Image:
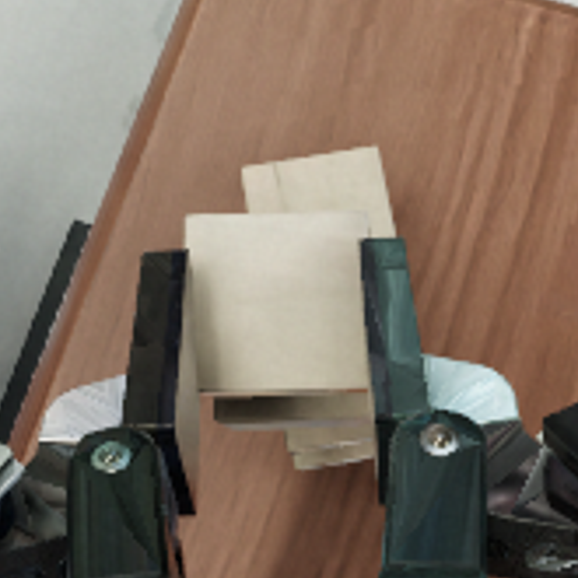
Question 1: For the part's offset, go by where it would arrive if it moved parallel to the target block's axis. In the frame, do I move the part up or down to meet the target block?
down

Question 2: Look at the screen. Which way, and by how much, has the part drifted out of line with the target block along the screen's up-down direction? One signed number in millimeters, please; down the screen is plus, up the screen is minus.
-3.3 mm

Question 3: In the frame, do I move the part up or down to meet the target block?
down

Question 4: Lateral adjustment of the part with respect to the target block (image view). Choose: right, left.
Right

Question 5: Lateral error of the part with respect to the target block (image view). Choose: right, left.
Left
